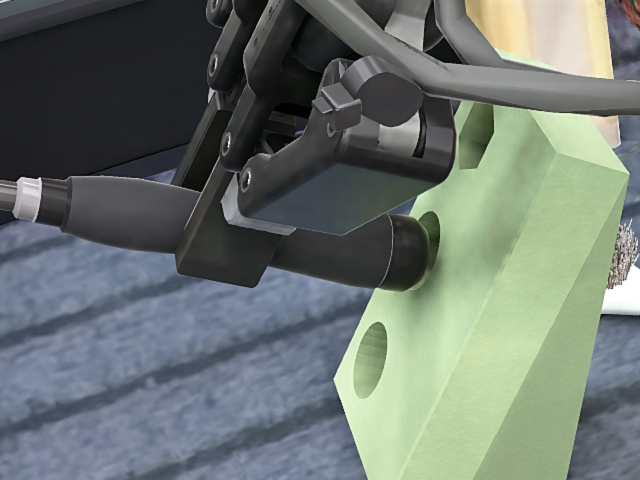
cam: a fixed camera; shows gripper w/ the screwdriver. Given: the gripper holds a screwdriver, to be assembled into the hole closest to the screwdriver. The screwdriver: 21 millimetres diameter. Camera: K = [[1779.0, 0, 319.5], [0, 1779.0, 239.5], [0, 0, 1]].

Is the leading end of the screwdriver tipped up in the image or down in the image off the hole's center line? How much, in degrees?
6 degrees up
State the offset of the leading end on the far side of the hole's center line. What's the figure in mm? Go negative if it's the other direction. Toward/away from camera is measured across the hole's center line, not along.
-6.2
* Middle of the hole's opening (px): (421, 250)
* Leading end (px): (423, 256)
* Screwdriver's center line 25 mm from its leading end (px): (336, 244)
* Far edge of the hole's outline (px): (406, 246)
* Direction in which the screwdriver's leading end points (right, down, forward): [0.94, 0.14, 0.32]
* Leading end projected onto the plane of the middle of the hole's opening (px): (428, 258)
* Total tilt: 6 degrees
